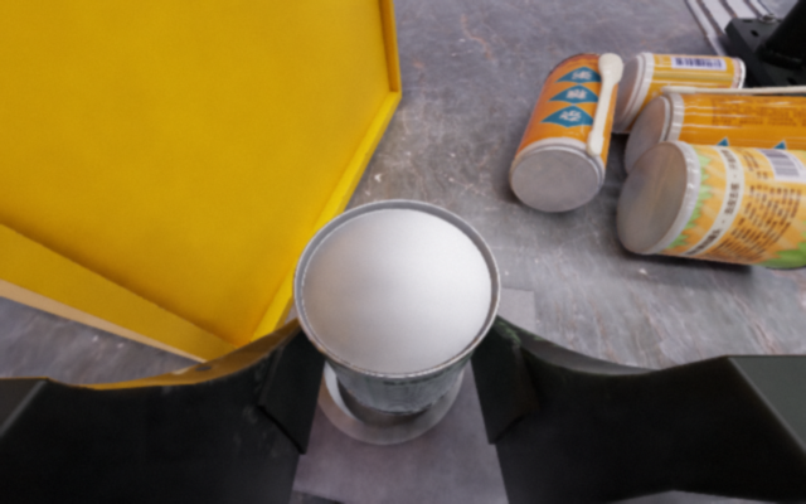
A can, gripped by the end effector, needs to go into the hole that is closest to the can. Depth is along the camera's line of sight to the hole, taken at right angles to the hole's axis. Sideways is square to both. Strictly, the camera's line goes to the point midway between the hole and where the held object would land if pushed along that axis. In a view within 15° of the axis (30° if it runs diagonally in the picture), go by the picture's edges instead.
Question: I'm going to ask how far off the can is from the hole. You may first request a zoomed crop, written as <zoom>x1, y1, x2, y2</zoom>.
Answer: <zoom>210, 160, 520, 470</zoom>
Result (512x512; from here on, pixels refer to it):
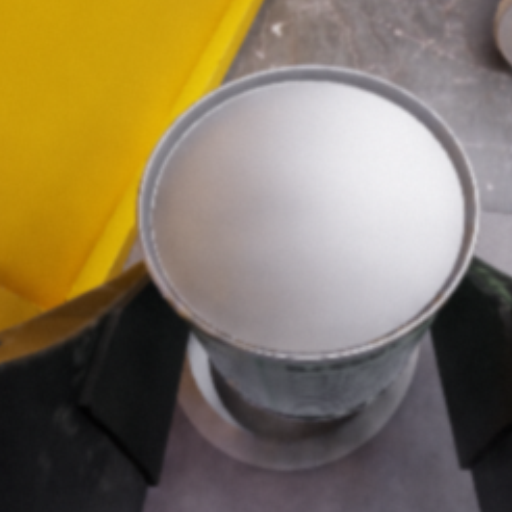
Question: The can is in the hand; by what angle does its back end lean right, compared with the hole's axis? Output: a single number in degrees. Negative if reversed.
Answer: 6
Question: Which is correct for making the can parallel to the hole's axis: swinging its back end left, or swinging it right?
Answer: left
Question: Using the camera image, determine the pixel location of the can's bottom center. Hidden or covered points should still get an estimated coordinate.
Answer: [310, 298]
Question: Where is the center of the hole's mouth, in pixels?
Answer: [291, 319]
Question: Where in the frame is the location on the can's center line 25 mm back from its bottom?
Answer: [310, 265]
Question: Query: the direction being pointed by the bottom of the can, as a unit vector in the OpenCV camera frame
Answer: [-0.01, 0.60, 0.80]
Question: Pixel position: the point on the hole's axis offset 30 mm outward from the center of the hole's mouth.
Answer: [277, 290]
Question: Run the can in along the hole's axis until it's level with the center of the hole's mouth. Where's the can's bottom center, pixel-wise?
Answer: [316, 315]
